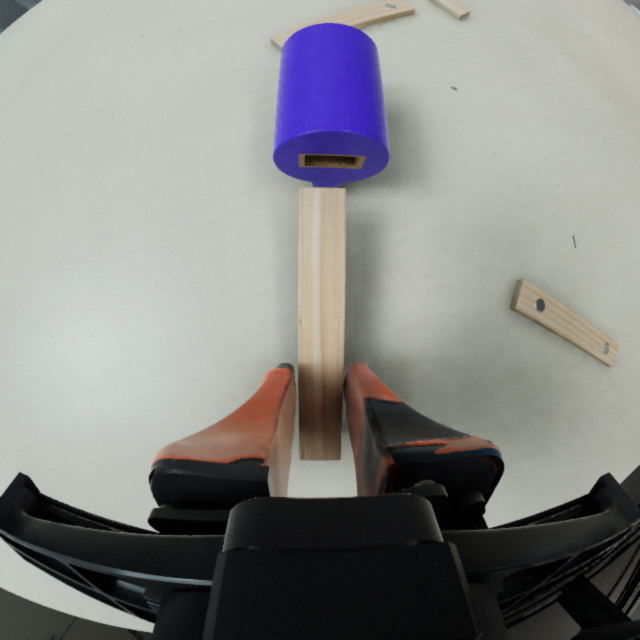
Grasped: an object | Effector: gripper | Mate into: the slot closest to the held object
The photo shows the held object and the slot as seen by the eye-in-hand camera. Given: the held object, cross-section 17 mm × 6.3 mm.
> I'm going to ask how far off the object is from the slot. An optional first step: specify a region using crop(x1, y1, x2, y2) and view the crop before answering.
crop(200, 120, 430, 350)
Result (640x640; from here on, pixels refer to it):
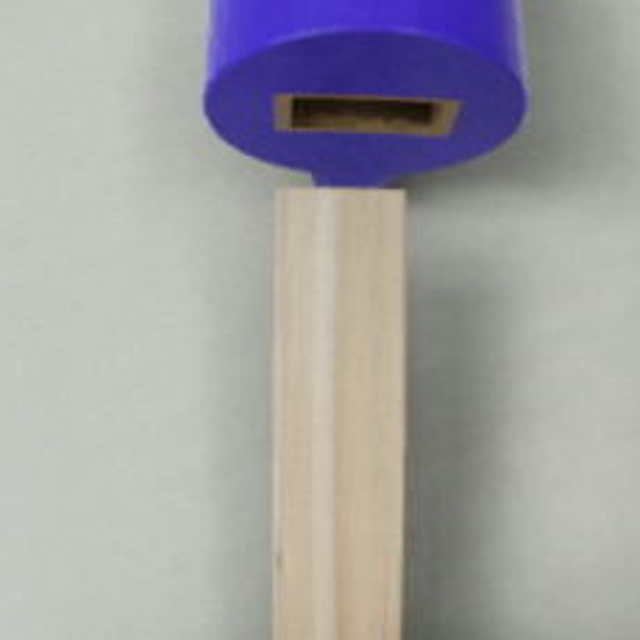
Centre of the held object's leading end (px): (341, 192)
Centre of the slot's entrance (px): (365, 115)
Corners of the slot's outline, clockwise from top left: (290, 97), (444, 103), (433, 132), (290, 128)
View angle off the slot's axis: 62°
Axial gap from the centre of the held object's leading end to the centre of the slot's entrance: 9 mm
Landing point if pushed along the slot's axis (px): (341, 134)
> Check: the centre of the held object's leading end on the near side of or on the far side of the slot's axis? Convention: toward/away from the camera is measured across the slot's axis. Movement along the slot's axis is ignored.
Far side
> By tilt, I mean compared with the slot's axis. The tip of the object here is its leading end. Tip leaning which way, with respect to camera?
Toward the camera.
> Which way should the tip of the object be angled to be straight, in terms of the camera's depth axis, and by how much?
Away from the camera, 6°
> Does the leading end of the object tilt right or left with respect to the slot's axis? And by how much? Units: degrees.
1° right
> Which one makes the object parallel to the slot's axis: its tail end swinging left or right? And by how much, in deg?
1° right
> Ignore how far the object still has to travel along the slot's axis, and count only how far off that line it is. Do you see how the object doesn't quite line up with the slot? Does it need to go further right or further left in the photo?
It needs to go further right.
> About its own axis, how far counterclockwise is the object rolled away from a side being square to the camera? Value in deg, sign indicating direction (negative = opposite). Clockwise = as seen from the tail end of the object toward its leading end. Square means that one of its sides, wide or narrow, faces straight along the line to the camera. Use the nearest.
0
